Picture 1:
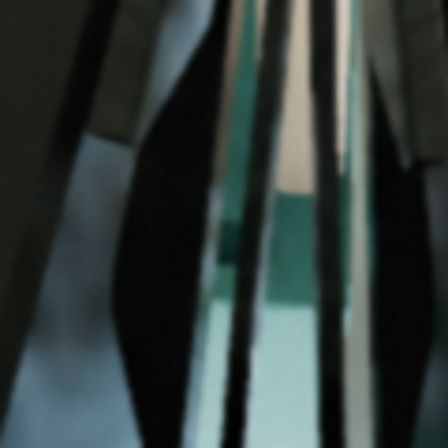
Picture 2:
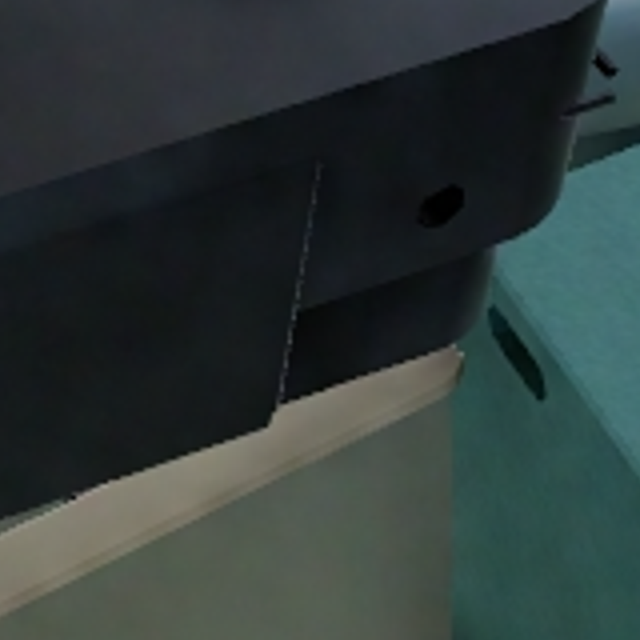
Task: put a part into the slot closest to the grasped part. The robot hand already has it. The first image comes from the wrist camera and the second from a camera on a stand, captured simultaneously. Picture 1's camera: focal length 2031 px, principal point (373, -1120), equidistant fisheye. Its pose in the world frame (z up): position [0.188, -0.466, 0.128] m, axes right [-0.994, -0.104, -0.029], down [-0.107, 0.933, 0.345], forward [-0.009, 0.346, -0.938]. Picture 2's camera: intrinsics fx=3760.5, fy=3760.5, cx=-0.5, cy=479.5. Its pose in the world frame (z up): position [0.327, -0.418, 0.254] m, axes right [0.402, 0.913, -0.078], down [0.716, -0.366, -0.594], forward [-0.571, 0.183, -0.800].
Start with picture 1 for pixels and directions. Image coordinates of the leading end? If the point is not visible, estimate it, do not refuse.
(299, 189)

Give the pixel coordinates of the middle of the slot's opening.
(222, 242)

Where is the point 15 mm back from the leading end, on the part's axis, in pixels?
(302, 68)

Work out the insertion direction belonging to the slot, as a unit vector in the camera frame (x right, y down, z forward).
[-0.10, 0.93, 0.35]

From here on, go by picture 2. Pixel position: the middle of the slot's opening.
(516, 353)

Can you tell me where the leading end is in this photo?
(458, 349)

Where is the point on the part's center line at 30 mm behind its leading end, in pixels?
(86, 533)

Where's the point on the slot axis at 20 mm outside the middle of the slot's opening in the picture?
(255, 459)

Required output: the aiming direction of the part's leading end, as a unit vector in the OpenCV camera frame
[0.88, -0.43, 0.20]

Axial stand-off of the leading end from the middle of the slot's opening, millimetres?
1.7 mm

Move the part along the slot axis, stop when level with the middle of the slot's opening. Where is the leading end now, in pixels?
(480, 341)

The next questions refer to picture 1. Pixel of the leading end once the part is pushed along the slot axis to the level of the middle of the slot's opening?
(297, 201)

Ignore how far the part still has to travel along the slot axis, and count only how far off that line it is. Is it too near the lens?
No

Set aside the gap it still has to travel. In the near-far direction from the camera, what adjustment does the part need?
Move it nearer the camera.

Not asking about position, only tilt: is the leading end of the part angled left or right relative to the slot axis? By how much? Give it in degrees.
right, 4°

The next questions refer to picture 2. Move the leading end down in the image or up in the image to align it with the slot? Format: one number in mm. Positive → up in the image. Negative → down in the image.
-1.7

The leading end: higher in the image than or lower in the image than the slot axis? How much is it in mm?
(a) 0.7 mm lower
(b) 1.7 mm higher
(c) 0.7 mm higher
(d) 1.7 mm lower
b
